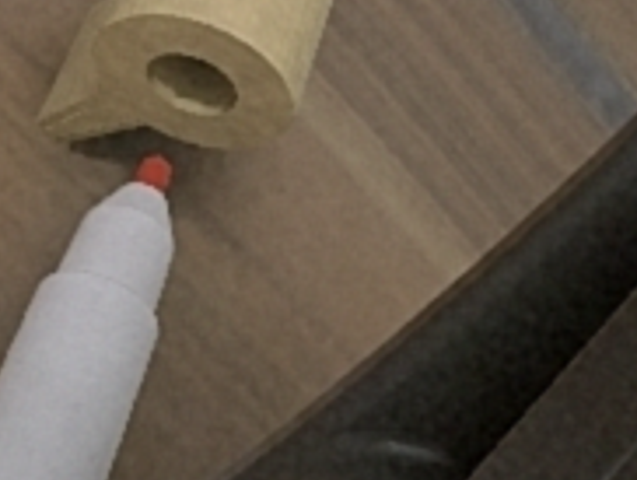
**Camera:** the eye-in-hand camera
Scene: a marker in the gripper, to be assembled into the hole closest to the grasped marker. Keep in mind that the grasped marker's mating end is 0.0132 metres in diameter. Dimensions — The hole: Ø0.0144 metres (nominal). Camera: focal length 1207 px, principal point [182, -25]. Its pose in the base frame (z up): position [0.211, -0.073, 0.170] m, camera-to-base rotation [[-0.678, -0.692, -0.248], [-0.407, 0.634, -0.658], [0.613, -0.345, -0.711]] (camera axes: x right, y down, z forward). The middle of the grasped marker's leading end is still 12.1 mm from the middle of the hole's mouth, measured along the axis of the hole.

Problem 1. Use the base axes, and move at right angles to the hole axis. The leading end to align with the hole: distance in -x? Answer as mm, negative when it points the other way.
-0.8
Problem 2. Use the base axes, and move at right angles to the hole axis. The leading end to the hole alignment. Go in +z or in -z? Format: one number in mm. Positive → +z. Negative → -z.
2.0
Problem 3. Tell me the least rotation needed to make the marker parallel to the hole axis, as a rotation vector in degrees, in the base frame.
[-8, -1, 4]
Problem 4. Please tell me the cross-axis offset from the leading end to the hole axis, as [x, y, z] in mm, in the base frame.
[0.8, 0.1, 2.0]
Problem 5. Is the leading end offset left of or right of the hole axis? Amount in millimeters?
0.2 mm left
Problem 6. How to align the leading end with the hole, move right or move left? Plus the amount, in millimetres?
0.2 mm right
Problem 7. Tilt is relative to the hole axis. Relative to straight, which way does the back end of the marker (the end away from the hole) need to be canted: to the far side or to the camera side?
Far side
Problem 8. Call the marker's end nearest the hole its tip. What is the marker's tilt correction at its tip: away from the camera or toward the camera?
The tip needs 9° toward the camera.
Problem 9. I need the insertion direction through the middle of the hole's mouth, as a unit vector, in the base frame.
[0.13, -0.99, 0.00]
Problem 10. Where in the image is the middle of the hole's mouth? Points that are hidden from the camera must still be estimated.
[191, 85]
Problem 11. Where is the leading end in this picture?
[160, 157]
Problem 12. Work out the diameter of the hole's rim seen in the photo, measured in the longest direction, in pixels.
96
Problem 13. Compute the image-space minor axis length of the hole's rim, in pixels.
54
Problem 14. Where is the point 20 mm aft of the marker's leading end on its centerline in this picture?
[116, 267]
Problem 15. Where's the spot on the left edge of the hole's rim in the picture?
[146, 66]
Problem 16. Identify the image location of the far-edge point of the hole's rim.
[181, 109]
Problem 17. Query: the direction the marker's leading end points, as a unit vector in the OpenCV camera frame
[0.28, -0.62, 0.73]
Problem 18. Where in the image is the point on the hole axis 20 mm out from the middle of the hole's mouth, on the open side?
[146, 196]
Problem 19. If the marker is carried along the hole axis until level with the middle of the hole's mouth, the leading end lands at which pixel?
[187, 92]
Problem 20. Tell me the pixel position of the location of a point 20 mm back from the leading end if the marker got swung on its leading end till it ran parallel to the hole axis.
[112, 278]
